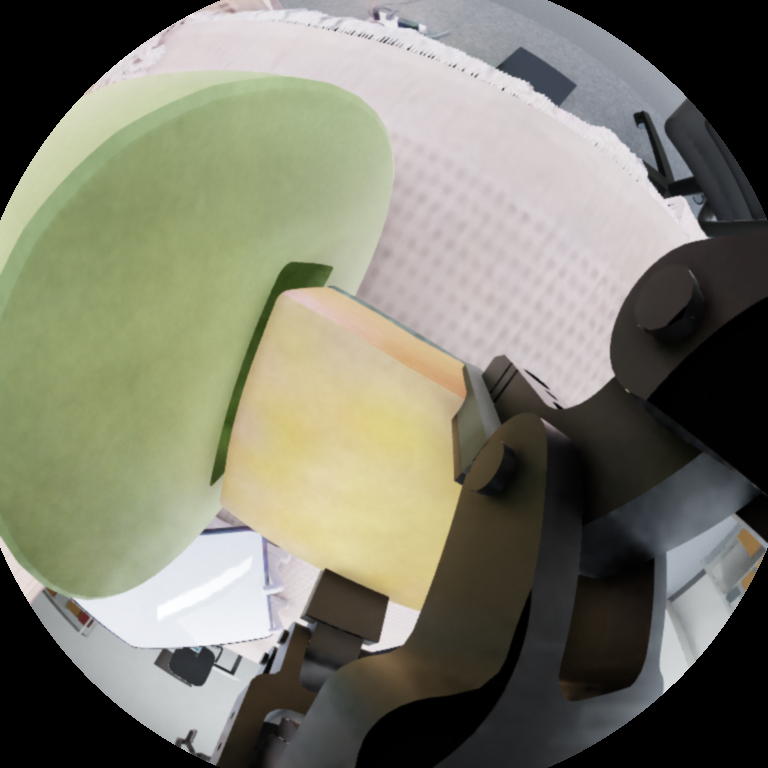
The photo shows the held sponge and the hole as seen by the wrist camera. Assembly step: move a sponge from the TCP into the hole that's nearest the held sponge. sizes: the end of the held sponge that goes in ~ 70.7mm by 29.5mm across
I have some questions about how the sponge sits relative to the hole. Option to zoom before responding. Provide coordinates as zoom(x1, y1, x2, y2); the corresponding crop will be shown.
zoom(70, 170, 510, 610)
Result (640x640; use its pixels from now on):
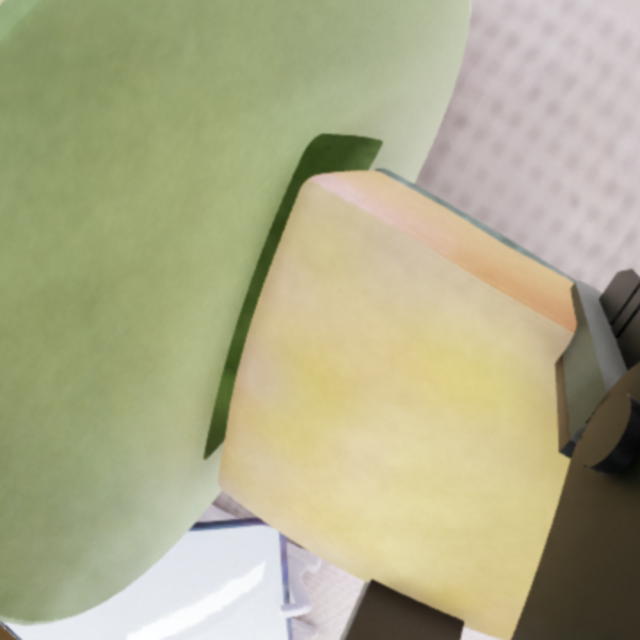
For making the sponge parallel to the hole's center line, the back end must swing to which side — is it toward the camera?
no
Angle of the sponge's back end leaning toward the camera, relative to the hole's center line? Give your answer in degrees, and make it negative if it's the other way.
4
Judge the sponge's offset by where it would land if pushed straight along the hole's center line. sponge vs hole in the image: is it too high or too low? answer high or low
low
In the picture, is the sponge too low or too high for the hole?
It's too low in the picture.
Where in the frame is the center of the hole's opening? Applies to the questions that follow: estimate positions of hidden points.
(276, 311)
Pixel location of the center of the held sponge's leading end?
(278, 339)
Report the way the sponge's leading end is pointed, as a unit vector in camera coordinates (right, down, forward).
[-0.86, -0.52, 0.00]
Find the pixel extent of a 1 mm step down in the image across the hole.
5.3
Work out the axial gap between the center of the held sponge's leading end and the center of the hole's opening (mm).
3 mm
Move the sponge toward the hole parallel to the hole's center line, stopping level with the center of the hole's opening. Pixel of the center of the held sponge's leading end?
(265, 330)
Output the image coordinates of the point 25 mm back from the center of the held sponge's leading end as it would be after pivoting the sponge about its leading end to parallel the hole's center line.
(390, 411)
